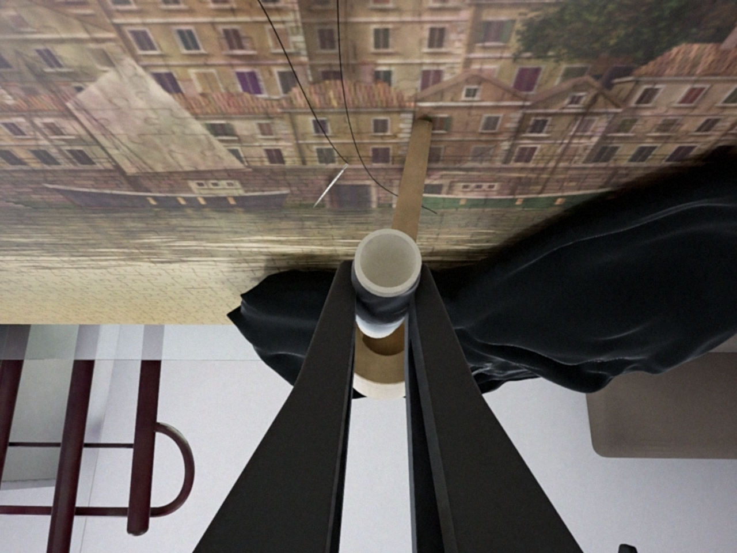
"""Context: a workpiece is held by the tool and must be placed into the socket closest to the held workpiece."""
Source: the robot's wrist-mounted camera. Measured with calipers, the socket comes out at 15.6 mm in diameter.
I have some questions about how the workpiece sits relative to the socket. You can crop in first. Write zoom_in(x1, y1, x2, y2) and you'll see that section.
zoom_in(290, 250, 440, 400)
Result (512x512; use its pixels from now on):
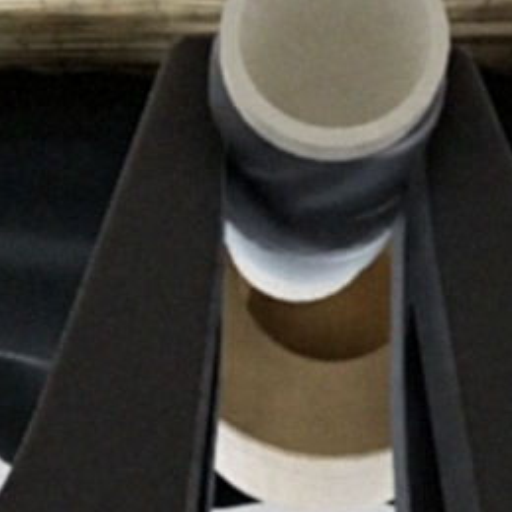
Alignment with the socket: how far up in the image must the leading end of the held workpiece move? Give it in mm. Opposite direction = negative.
-1.1
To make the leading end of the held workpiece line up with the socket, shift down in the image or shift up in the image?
Down
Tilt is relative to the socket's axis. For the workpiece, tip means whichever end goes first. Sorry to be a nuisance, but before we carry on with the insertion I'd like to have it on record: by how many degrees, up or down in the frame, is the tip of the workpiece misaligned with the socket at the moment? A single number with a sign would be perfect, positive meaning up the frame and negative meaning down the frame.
+5°
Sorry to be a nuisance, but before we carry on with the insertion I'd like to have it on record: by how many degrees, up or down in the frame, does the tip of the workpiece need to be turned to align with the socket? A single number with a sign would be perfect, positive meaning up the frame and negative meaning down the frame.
-5°
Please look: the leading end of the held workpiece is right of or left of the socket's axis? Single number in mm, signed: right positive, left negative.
-2.7
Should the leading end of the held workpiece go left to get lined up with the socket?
No
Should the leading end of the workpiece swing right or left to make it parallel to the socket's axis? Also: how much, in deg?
Right, 2 deg
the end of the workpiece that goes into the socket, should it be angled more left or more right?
right
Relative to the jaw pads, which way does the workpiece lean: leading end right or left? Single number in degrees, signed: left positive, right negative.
0
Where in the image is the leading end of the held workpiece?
(299,227)
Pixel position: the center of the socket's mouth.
(331,269)
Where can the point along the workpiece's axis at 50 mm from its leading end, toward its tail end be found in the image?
(332,47)
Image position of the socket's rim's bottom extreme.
(332,362)
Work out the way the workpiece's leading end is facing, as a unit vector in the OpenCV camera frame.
[-0.02, 0.26, 0.97]
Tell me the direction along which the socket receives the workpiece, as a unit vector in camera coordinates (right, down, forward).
[0.01, 0.34, 0.94]
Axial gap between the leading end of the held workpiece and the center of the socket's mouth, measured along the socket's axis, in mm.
Can't tell exactly when looking along the axis: roughly 0 to 13 mm. A look from the side would settle it.
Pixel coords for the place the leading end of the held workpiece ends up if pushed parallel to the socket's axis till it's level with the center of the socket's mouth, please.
(299,256)
